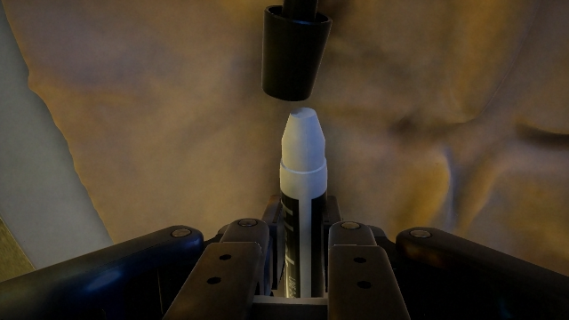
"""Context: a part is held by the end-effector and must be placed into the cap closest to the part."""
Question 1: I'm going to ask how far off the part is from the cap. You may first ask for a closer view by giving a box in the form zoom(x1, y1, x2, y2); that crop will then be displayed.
zoom(200, 70, 410, 280)
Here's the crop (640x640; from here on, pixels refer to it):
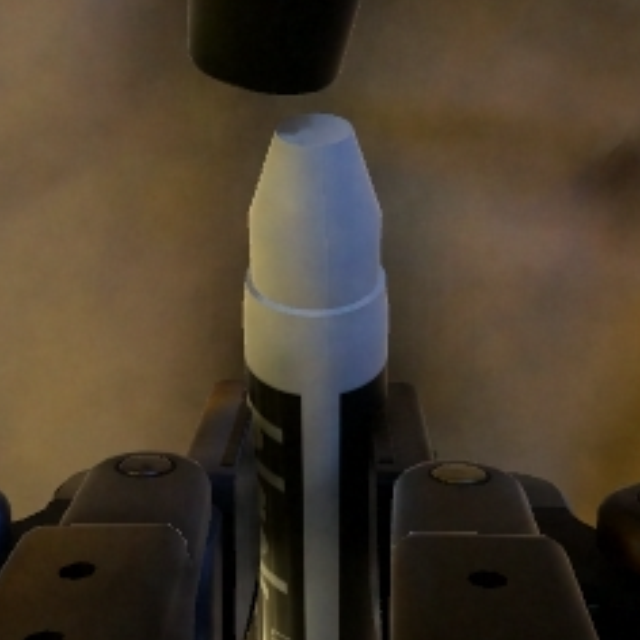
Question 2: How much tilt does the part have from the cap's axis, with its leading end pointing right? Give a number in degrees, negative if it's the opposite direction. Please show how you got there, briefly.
Leading end at (314, 129)
50 mm back along its center line: (317, 484)
If it were straight, that would be at (246, 475)
The difference has a component of 70.7 px right
At about 7.75 px/mm, that's 70.7 / 7.75 = 9.1 mm
Its back end leans asin(9.1 / 50) = 10° that way, so its leading end points left
So: -10
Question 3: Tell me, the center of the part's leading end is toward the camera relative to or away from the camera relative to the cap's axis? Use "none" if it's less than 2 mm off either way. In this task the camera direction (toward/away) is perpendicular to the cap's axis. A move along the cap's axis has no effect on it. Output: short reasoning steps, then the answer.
Leading end at (314, 129), cap at (263, 62)
Gap along the axis ≈ 5.2 mm
Pushed straight in, it lands at (322, 83)
Its miss has a component of 10.5 px toward the camera
Scale that way ≈ 3.83 px/mm
Offset = 10.5 / 3.83 = 2.7 mm
So: Toward
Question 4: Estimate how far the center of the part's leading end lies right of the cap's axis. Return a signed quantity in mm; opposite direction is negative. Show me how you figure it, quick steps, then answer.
Leading end at (314, 129), cap at (263, 62)
Gap along the axis ≈ 5.2 mm
Pushed straight in, it lands at (322, 83)
Its miss has a component of 62.3 px right
Scale that way ≈ 9.8 px/mm
Offset = 62.3 / 9.8 = 6.4 mm
So: +6.4
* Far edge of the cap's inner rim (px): (269, 36)
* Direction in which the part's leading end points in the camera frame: [-0.04, -0.84, -0.54]
